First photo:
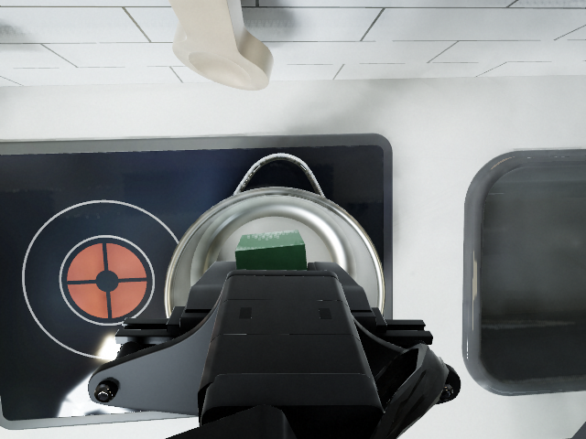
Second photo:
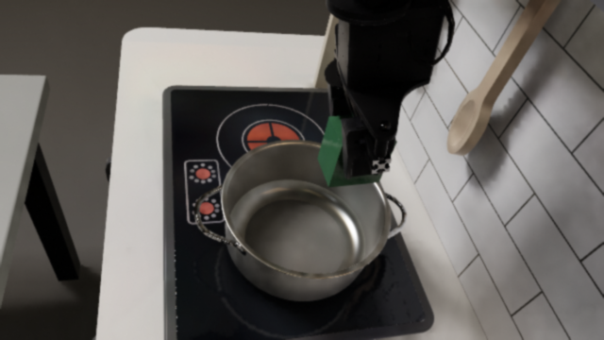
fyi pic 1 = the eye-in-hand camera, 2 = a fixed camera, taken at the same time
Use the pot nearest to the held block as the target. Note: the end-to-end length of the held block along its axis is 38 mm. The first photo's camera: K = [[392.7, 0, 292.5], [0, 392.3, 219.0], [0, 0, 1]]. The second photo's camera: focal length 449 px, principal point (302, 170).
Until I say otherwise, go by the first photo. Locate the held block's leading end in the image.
(273, 270)
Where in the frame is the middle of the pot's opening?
(277, 298)
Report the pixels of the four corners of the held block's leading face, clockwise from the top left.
(241, 234), (297, 229), (304, 304), (249, 310)
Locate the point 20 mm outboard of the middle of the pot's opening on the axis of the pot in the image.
(278, 310)
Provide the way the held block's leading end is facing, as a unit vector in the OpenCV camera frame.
[-0.06, -0.12, 0.99]
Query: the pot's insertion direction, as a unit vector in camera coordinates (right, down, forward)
[-0.08, -0.10, 0.99]
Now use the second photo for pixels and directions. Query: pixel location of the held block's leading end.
(347, 170)
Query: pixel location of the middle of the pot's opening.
(308, 200)
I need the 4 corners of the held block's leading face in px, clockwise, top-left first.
(317, 158), (365, 154), (379, 182), (328, 187)
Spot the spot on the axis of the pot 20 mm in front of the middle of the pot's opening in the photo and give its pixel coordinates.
(314, 182)
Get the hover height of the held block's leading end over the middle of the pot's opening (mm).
28.7 mm
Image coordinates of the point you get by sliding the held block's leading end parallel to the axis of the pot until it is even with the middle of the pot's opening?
(337, 196)
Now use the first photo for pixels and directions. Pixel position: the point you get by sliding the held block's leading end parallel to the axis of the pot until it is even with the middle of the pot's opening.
(272, 257)
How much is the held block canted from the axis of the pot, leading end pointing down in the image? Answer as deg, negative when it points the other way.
-0.7
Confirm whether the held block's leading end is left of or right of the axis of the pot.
Left
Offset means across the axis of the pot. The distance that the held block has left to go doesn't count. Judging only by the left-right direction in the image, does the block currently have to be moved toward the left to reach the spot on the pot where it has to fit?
No
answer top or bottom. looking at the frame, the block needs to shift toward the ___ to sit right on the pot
bottom
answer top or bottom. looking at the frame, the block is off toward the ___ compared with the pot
top
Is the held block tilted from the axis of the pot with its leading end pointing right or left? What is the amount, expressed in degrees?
Right, 0.9°
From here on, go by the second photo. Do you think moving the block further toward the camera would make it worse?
No
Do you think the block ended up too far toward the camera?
No
